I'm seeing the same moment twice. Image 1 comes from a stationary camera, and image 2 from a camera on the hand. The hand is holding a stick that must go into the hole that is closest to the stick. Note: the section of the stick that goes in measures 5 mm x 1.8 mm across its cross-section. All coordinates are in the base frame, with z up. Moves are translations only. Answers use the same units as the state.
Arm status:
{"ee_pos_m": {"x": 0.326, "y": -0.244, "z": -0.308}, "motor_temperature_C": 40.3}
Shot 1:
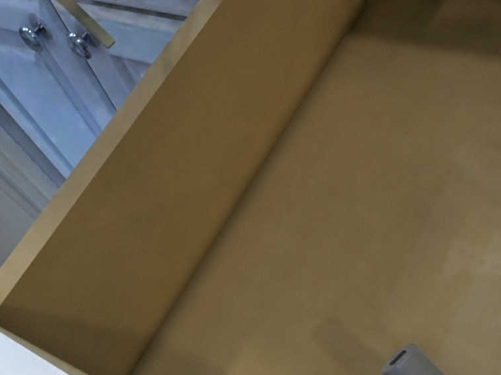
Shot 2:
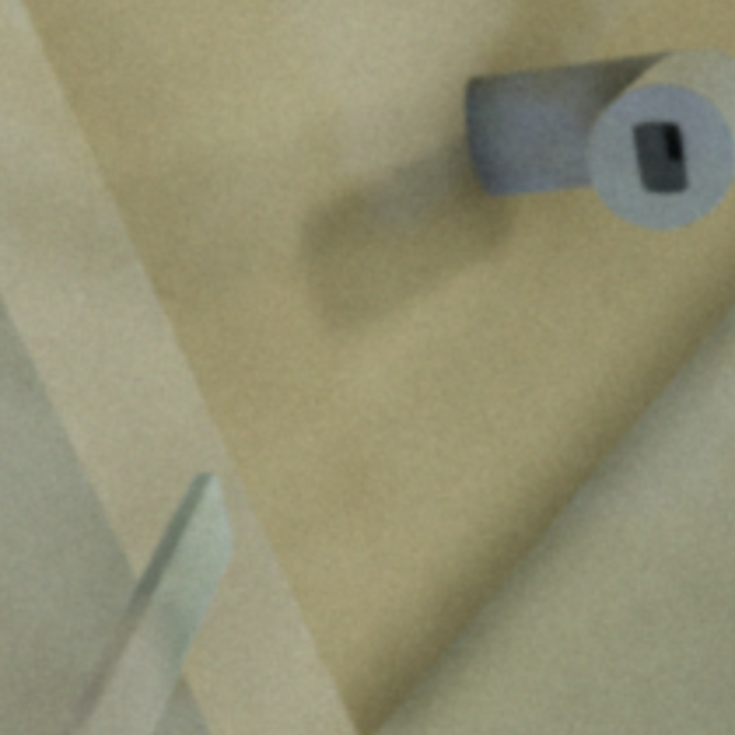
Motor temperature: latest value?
40.3 C

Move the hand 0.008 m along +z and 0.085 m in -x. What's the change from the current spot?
{"x": -0.085, "y": 0.000, "z": 0.008}
